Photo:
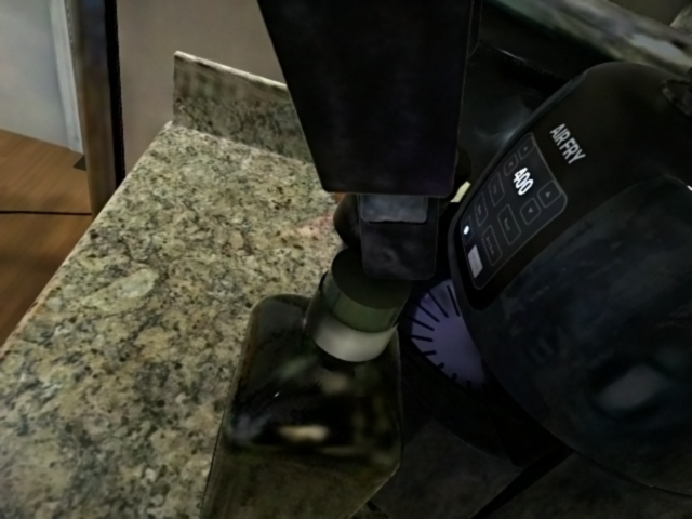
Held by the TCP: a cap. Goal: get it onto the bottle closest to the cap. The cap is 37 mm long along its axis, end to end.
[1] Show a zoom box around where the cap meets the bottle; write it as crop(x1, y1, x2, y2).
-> crop(270, 180, 500, 410)
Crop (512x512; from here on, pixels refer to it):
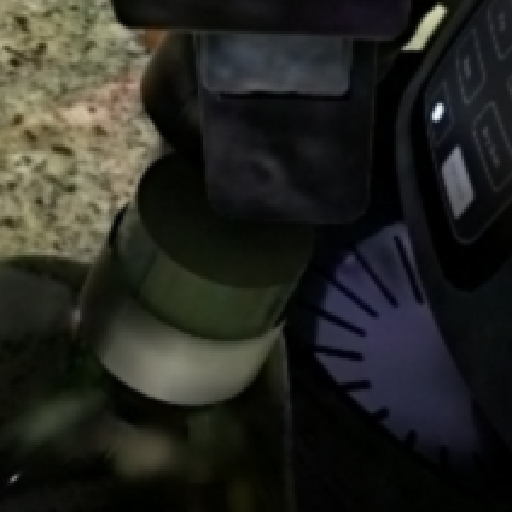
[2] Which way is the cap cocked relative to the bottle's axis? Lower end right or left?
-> Left
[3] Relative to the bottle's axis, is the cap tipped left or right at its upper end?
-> Right
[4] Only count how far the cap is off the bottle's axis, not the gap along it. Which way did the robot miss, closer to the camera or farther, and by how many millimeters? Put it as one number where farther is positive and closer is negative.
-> +16.3 mm
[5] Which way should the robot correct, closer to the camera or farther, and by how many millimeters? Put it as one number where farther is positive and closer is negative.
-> -16.3 mm
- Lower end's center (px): (231, 116)
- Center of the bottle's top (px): (226, 214)
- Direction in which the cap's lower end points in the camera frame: [-0.39, 0.66, 0.64]
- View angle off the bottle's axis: 48°
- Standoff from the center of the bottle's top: 4.5 mm
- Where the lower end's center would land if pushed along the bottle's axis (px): (222, 136)
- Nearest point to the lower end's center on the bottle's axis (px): (237, 194)
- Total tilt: 6°
